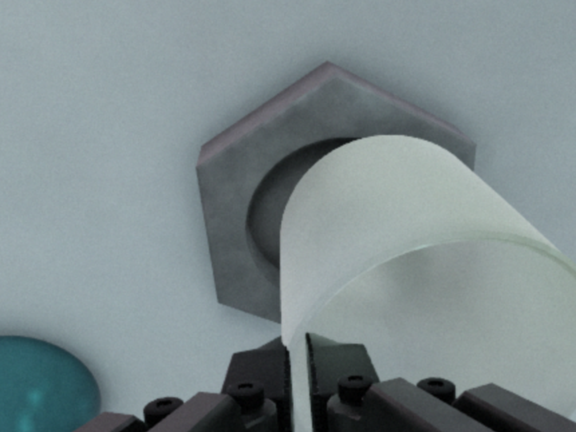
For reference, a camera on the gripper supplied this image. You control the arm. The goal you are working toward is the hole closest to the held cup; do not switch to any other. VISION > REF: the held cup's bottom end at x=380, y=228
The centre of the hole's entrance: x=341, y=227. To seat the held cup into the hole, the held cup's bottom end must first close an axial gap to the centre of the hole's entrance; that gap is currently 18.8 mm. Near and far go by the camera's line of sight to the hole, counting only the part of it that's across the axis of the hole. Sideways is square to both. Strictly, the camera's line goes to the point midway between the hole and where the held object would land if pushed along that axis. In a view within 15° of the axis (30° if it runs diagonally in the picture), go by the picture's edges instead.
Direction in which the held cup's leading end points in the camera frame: [-0.10, -0.44, 0.89]
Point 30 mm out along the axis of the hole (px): x=353, y=266
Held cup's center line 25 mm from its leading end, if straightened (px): x=396, y=263
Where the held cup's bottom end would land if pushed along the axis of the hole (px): x=370, y=206
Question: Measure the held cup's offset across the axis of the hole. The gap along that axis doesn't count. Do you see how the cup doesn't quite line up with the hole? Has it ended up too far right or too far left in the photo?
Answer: It's ended up too far right.
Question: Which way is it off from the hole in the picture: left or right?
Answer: Right
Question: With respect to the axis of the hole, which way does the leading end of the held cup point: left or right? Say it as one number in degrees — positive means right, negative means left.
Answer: 0
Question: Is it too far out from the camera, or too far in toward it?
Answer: Too far in toward the camera, 4.6 mm.
